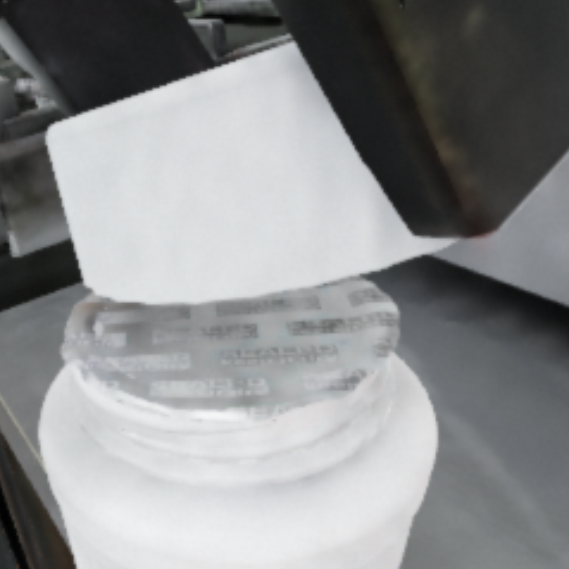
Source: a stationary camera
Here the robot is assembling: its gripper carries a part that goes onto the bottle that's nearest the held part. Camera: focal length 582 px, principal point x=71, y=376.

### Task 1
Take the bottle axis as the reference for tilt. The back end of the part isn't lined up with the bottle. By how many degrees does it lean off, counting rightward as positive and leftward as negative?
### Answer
-11°
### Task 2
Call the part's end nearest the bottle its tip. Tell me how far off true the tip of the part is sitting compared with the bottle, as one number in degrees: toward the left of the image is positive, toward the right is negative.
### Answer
-11°
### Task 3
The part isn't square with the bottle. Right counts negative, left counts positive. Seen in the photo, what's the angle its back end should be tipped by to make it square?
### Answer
-11°
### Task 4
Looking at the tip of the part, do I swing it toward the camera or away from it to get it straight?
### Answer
Away
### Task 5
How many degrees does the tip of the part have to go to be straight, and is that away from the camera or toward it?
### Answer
10°, away from the camera
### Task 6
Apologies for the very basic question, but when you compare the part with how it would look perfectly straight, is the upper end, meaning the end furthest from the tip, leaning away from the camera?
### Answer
Yes
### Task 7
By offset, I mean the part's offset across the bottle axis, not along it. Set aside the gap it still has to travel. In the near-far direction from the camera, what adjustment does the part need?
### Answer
Move it nearer the camera.
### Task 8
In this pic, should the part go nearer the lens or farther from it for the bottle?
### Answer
Nearer
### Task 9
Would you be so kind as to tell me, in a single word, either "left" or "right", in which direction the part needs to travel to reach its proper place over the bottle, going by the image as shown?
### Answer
left
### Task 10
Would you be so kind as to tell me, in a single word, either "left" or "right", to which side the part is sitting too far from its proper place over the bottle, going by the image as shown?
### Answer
right
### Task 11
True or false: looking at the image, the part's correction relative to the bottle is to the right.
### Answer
False
